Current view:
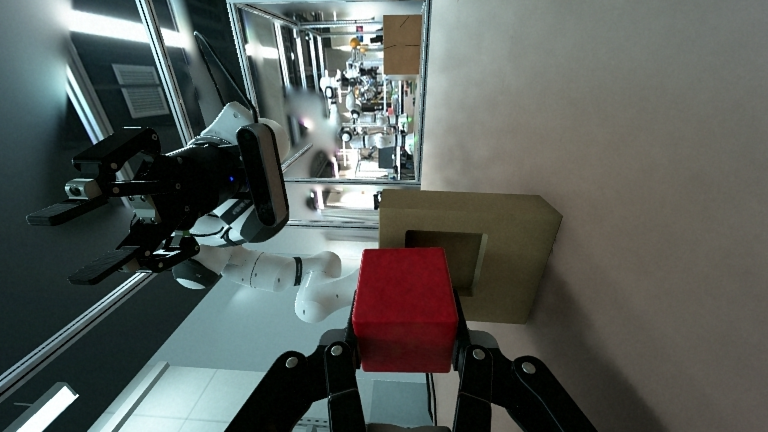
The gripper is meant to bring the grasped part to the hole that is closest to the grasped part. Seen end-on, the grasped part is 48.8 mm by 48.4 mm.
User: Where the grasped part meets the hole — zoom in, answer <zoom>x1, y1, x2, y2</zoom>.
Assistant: <zoom>300, 170, 560, 430</zoom>
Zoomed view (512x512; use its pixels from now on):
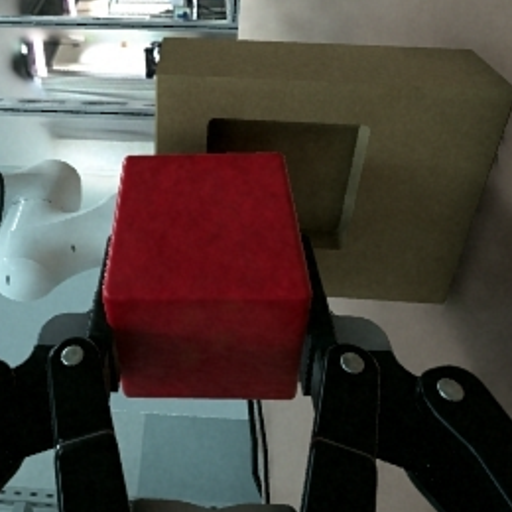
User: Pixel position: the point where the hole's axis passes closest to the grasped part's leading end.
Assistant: (283, 206)
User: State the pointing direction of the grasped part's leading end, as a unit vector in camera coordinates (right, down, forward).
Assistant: [0.04, -0.58, 0.82]
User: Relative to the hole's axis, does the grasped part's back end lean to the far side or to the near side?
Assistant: Far side
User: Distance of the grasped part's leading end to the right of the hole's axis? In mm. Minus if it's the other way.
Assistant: -25.4
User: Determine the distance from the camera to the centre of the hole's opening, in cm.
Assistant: 19.0 cm
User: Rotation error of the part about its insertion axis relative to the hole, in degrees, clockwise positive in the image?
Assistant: -4
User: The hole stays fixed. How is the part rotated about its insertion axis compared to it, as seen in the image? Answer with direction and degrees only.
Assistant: counterclockwise 4 degrees
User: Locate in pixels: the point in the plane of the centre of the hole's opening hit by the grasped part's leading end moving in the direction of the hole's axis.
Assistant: (204, 188)
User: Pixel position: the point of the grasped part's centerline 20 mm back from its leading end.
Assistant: (205, 257)
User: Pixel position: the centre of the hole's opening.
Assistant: (280, 187)
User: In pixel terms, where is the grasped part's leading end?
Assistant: (204, 206)
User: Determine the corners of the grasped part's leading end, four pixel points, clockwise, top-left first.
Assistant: (123, 152), (283, 149), (274, 254), (137, 254)
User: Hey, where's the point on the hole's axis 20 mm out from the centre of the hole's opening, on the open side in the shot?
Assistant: (287, 227)
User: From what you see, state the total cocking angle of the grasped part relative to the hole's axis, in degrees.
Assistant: 9°
